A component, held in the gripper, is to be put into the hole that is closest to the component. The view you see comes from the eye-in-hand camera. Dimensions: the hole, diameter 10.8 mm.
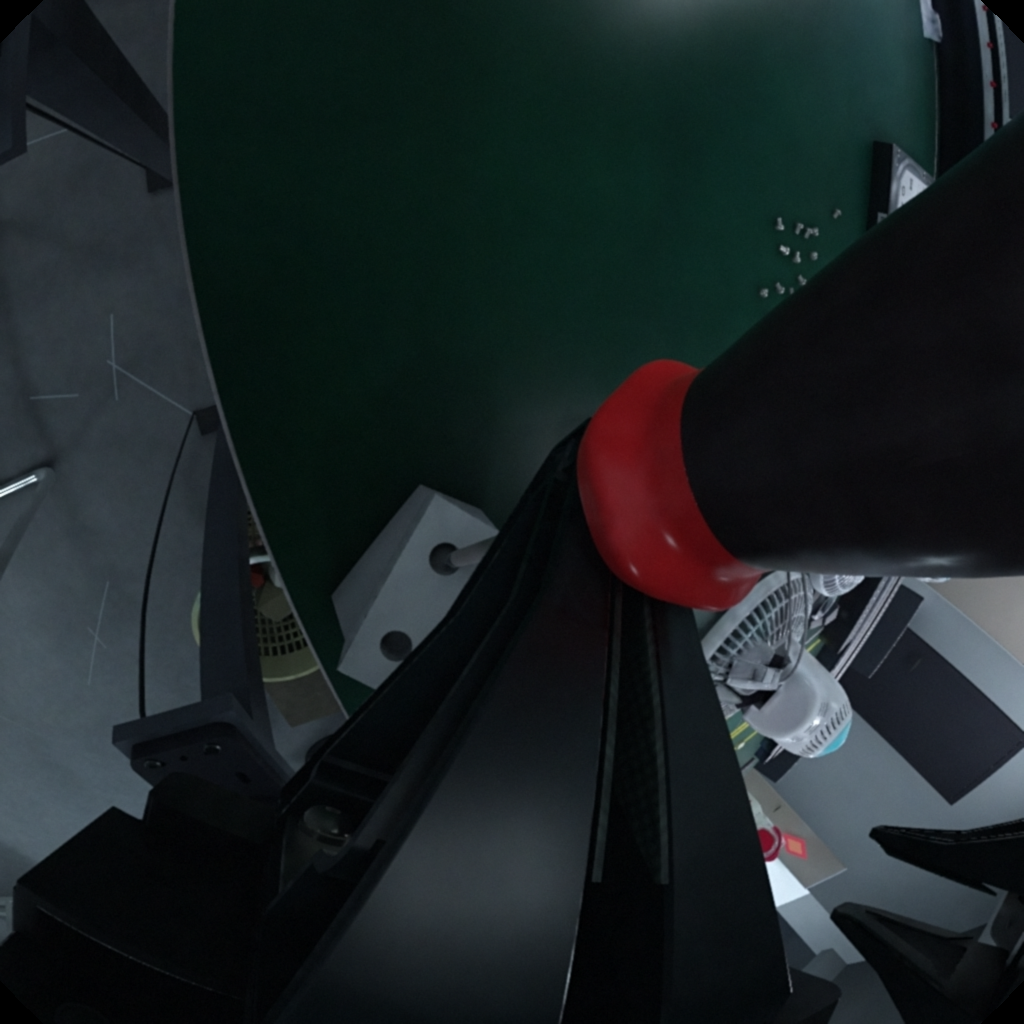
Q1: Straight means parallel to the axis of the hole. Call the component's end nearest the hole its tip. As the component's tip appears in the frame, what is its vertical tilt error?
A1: Tip tilted down

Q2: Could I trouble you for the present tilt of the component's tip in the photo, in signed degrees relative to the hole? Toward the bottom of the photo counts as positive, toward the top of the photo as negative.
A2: +11°

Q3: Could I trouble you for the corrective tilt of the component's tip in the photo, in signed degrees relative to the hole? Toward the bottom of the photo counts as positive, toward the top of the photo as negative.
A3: -11°

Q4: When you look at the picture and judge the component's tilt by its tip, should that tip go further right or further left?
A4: The tip should go further right.
